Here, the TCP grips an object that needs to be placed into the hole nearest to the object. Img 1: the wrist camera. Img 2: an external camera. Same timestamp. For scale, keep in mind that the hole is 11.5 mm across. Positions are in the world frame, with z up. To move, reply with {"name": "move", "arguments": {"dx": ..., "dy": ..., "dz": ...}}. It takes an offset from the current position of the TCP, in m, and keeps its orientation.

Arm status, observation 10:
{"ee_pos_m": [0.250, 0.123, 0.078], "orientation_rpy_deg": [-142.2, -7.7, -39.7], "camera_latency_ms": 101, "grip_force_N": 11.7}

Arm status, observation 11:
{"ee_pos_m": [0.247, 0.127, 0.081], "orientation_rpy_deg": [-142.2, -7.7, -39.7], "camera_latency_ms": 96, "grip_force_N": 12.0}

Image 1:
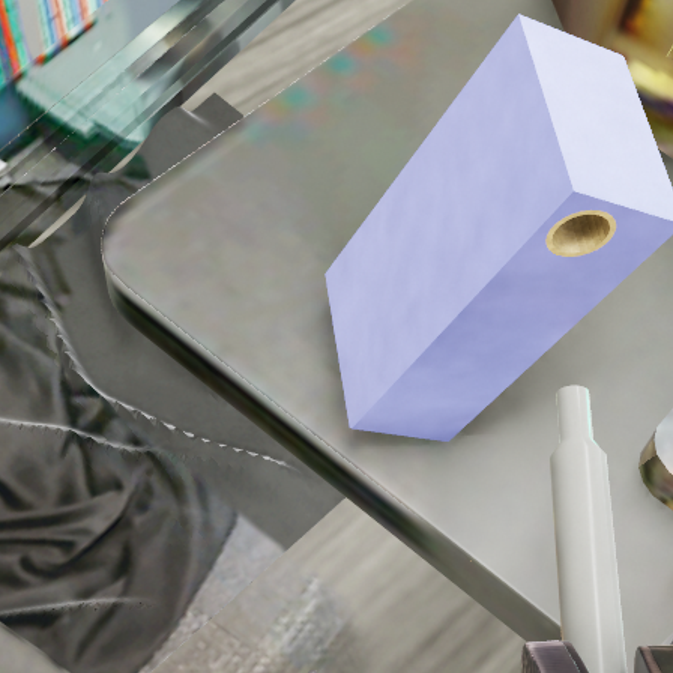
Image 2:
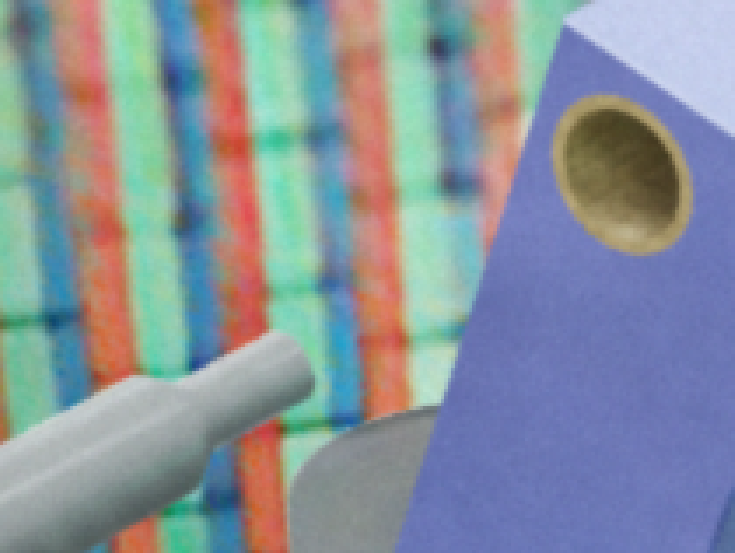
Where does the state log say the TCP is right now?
[0.247, 0.127, 0.081]
